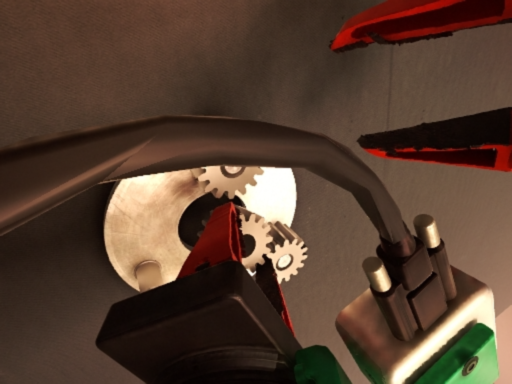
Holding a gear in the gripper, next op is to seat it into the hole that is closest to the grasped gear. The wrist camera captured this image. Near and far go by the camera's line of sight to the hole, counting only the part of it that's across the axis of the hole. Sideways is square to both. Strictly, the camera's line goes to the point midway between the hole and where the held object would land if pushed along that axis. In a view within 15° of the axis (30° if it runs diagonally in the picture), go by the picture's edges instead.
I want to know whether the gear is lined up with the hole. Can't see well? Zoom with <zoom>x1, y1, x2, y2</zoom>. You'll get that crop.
<zoom>140, 130, 270, 260</zoom>
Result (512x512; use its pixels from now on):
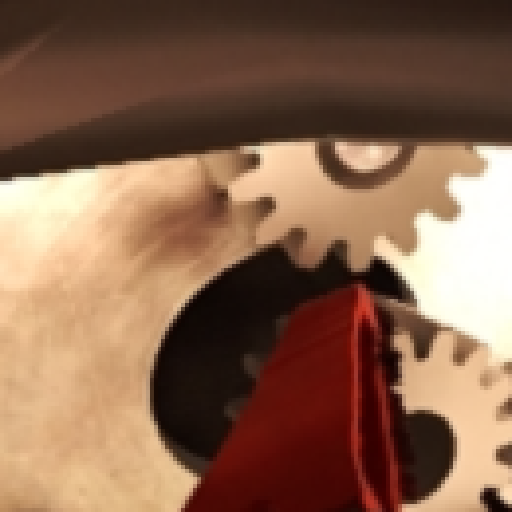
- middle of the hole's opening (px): [293, 370]
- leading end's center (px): [339, 407]
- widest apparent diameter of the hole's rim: 289 px
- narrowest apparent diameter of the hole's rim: 224 px
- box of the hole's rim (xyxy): [152, 241, 420, 488]
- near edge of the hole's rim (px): [224, 269]
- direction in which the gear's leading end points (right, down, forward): [-0.54, -0.19, 0.82]
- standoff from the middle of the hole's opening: 9.5 mm
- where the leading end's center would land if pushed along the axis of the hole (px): [319, 379]
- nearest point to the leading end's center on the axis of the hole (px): [312, 398]
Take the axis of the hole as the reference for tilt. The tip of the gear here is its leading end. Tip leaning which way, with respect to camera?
Away from the camera.
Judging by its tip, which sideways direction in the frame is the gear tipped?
Left
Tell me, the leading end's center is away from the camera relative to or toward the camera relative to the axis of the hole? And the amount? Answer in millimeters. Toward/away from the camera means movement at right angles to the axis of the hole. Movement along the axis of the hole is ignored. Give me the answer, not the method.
away, 5.0 mm
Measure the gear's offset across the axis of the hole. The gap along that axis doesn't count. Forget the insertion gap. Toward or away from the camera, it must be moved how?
Toward the camera
